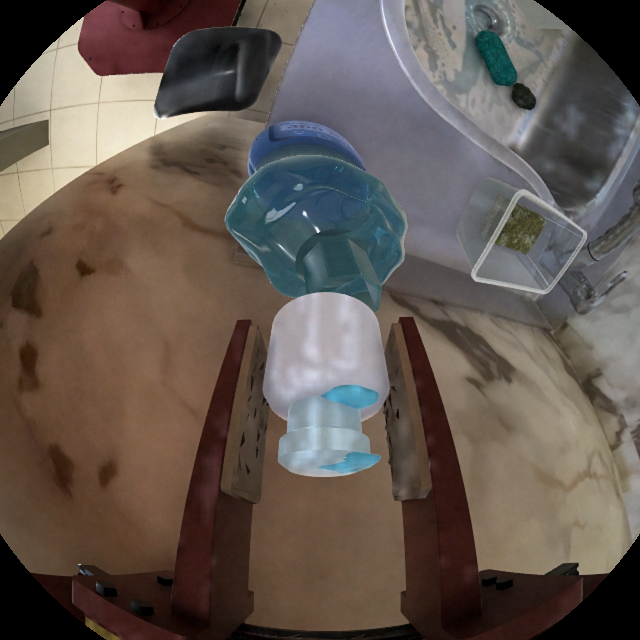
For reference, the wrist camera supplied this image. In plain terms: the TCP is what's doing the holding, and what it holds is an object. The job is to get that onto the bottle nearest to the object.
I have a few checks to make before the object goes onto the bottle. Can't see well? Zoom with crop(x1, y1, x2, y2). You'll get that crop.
crop(160, 230, 470, 540)
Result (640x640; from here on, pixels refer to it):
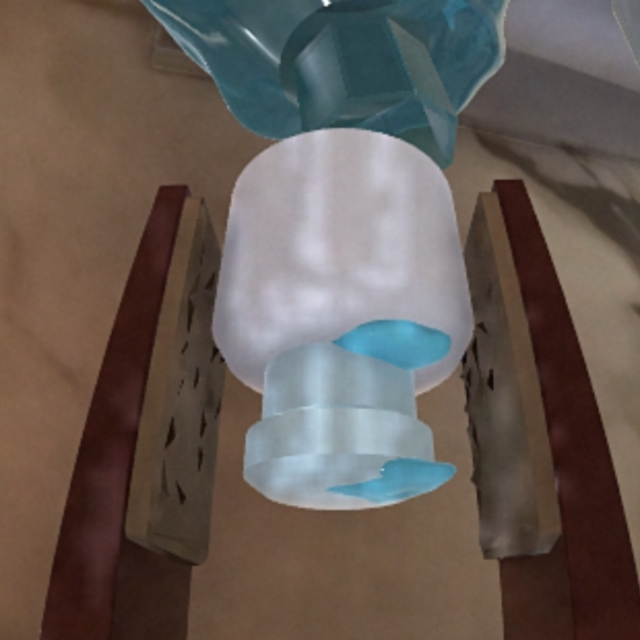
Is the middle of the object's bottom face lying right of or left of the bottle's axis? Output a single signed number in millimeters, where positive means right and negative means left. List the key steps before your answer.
Leading end at [341, 215], bottle at [382, 152]
Gap along the axis ≈ 12.0 mm
Pushed straight on, it lands at [330, 154]
Its miss has a component of 51.2 px left
Scale that way ≈ 6.45 px/mm
Offset = 51.2 / 6.45 = 7.9 mm
So: -7.9
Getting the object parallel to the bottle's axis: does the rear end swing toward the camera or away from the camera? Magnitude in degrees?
Away, 6 degrees
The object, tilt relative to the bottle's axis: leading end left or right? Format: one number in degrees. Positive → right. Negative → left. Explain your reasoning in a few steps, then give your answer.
Leading end at [341, 215]
30 mm back along its center line: [343, 420]
If it were straight, that would be at [380, 424]
The difference has a component of 32.2 px left
At about 9.15 px/mm, that's 32.2 / 9.15 = 3.5 mm
Its rear end leans asin(3.5 / 30) = 7° that way, so its leading end points right
So: 7
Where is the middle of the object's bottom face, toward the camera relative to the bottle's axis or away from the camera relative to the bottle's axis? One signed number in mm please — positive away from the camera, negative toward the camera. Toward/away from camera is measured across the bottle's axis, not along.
-2.1
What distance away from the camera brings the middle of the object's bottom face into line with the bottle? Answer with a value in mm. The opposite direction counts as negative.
2.1
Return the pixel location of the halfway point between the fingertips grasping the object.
[342, 248]
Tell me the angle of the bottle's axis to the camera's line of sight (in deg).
47 degrees
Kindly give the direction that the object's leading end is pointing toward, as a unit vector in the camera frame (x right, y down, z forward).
[0.00, -0.70, 0.72]
